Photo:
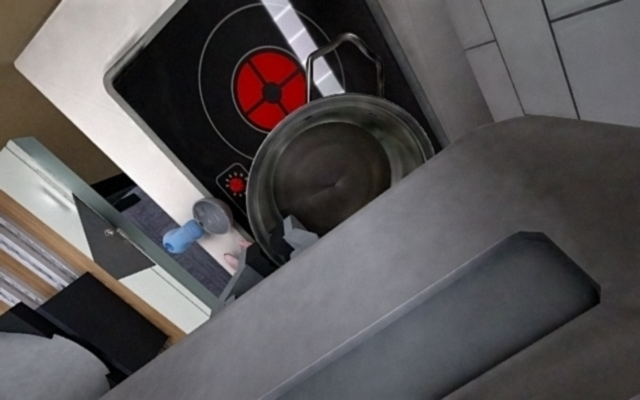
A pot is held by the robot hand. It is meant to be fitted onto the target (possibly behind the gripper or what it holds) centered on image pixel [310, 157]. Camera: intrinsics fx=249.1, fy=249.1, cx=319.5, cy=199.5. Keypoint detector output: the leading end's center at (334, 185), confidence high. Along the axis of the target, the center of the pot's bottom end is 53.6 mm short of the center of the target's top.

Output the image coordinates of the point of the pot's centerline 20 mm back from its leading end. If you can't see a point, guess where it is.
(343, 195)
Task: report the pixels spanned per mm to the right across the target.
1.2
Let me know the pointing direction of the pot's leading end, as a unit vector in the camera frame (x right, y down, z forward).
[-0.20, -0.32, 0.93]
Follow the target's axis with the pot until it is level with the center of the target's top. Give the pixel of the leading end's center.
(333, 162)
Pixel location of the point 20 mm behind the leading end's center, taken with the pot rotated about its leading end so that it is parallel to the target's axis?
(335, 197)
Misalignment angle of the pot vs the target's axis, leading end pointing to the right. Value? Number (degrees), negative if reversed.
-14
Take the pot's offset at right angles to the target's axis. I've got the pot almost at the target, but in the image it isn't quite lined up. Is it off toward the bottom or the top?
bottom
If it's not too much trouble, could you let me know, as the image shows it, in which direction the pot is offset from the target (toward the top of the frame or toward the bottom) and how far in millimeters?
Toward the bottom of the frame, 4 mm
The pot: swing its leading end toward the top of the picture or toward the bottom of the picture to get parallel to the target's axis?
up
